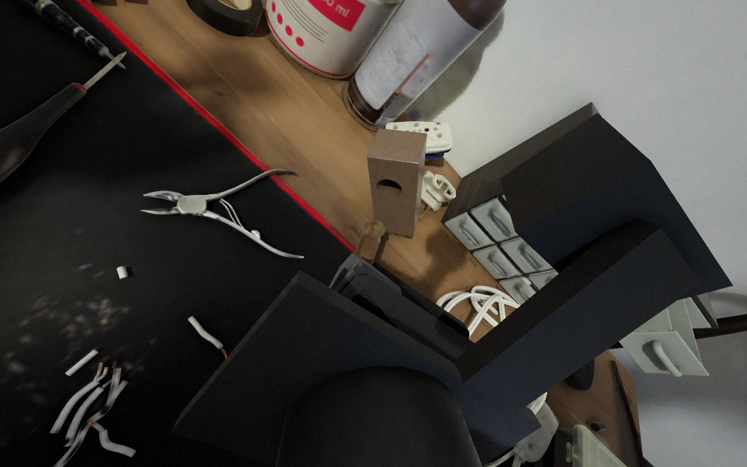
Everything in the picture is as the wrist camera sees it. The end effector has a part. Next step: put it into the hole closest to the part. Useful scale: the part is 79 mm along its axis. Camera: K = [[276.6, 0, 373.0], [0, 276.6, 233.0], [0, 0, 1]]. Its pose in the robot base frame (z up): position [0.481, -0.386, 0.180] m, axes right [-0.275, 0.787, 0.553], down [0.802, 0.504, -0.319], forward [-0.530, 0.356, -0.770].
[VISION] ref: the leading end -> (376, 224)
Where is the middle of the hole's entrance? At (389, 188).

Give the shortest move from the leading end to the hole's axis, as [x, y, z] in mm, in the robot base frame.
[0.0, -0.9, 2.5]
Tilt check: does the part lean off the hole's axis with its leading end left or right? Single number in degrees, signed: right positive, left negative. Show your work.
Leading end at (376, 224)
20 mm back along its center line: (368, 247)
If it were straight, that would be at (368, 247)
The difference has a component of 0.1 px right
At about 1.47 px/mm, that's 0.1 / 1.47 = 0.1 mm
Its back end leans asin(0.1 / 20) = 0° that way
Answer: 0
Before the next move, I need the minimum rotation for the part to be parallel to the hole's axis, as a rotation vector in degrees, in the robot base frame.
[0, 1, 0]
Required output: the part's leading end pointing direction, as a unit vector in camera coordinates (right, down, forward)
[0.27, -0.80, 0.54]
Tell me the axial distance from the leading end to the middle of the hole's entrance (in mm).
34.0 mm
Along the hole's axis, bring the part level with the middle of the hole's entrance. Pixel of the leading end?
(388, 190)
